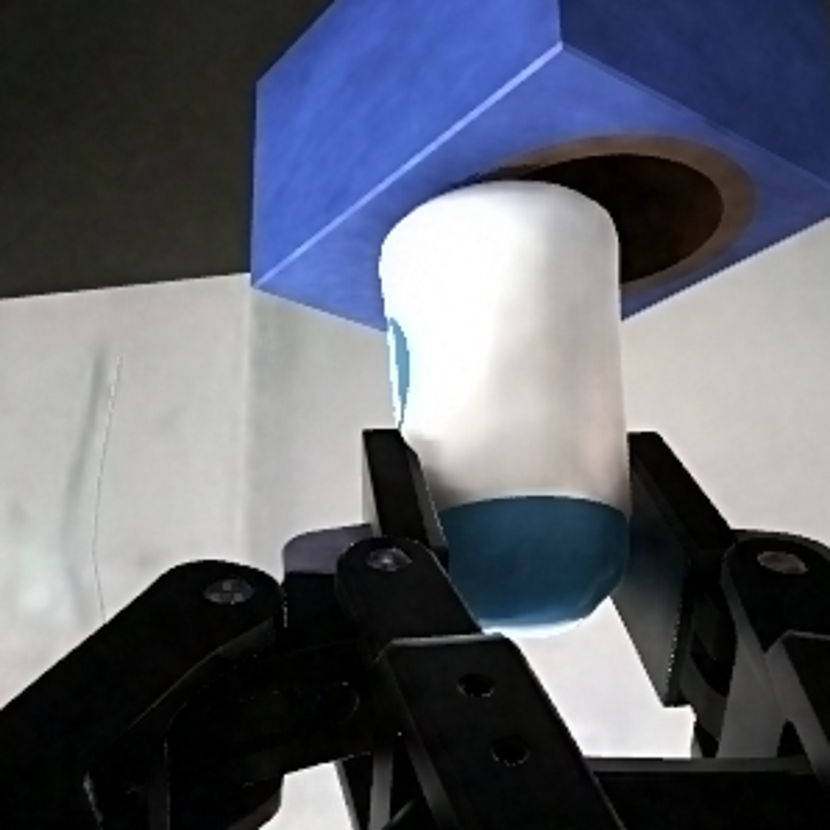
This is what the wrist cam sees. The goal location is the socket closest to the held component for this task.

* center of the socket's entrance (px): (591, 228)
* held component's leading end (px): (495, 238)
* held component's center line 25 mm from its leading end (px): (507, 390)
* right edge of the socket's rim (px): (722, 213)
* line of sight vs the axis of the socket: 58°
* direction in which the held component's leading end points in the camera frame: [0.01, -0.94, 0.35]
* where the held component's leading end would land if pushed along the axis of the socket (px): (494, 226)

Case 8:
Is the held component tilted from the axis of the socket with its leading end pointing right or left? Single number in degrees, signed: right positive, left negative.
-1
